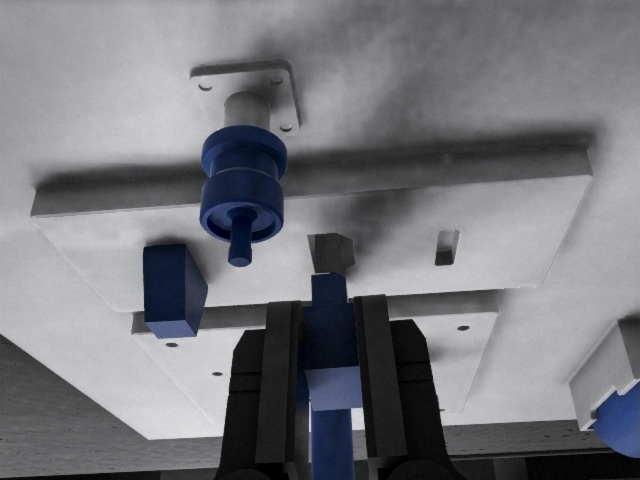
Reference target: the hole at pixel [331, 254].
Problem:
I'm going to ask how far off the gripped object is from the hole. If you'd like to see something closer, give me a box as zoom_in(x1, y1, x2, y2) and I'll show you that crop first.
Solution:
zoom_in(240, 180, 480, 420)
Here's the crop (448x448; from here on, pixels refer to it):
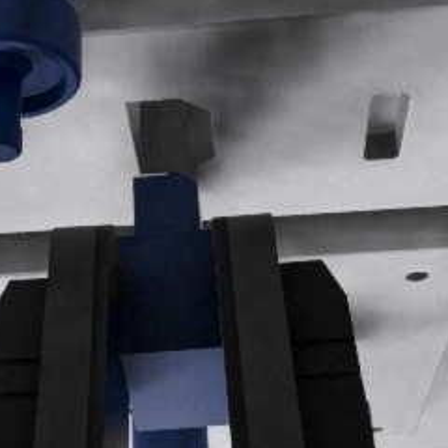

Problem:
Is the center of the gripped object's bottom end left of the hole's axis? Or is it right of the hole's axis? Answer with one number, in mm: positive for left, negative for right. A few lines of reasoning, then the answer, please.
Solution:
Leading end at (169, 210), hole at (171, 139)
Gap along the axis ≈ 4.9 mm
Pushed straight in, it lands at (168, 177)
Its miss has a component of 4.4 px left
Scale that way ≈ 7.64 px/mm
Offset = 4.4 / 7.64 = 0.6 mm
So: 0.6

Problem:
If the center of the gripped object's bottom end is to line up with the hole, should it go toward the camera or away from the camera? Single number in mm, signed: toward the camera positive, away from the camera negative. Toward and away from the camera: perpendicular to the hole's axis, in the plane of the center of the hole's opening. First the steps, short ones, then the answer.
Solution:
Leading end at (169, 210), hole at (171, 139)
Gap along the axis ≈ 4.9 mm
Pushed straight in, it lands at (168, 177)
Its miss has a component of 38.0 px away from the camera
Scale that way ≈ 3.66 px/mm
Offset = 38.0 / 3.66 = 10.4 mm
So: 10.4

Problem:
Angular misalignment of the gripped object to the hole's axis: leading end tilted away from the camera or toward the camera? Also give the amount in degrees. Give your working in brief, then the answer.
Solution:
Leading end at (169, 210)
20 mm back along its center line: (176, 347)
If it were straight, that would be at (175, 356)
The difference has a component of 7.5 px toward the camera
At about 2.74 px/mm, that's 7.5 / 2.74 = 2.7 mm
Its tail end leans asin(2.7 / 20) = 8° that way, so its leading end points away from the camera
So: away, 8°

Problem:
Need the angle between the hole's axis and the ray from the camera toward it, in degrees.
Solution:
60°

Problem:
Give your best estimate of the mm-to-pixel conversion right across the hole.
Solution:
7.9

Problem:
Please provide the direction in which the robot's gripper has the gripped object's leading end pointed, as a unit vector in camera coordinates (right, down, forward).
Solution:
[-0.03, -0.78, 0.63]

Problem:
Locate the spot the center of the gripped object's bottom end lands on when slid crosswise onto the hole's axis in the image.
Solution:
(173, 173)

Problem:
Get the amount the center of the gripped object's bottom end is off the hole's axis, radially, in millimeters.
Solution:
10.4 mm
